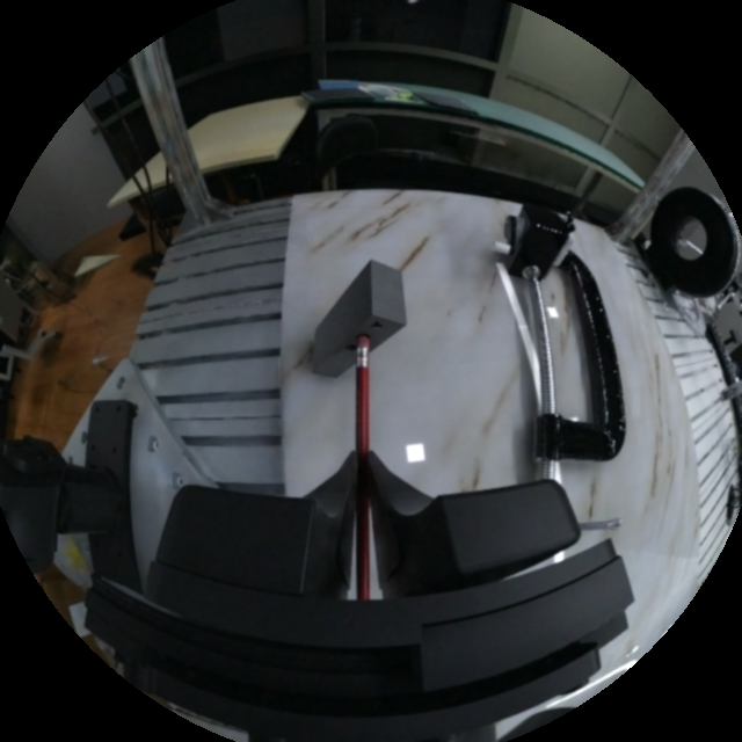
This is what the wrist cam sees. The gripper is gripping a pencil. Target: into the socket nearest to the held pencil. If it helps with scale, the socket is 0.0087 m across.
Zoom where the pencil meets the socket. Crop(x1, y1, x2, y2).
crop(300, 290, 420, 410)
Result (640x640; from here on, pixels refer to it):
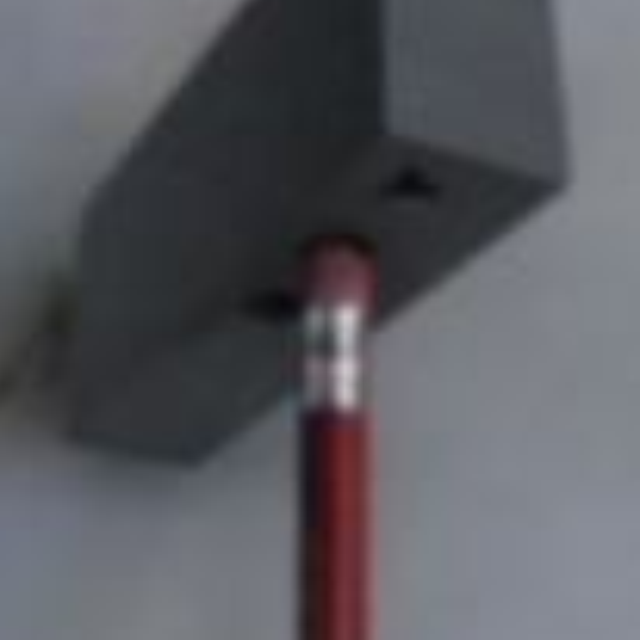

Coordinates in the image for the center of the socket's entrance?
(335, 251)

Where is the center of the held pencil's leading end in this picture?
(334, 257)

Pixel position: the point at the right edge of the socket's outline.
(374, 250)

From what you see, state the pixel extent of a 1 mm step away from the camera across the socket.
4.2

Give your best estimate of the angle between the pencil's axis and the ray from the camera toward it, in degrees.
63.7 degrees

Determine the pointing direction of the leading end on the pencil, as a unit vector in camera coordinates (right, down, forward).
[-0.01, -0.94, 0.33]

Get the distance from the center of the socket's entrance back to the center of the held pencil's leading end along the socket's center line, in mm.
0.9 mm

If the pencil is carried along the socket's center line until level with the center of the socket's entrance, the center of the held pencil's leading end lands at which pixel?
(334, 251)

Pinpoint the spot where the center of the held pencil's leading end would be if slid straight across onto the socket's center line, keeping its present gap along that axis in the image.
(335, 257)

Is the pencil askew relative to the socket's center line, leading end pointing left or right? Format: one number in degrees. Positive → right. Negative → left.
0.7
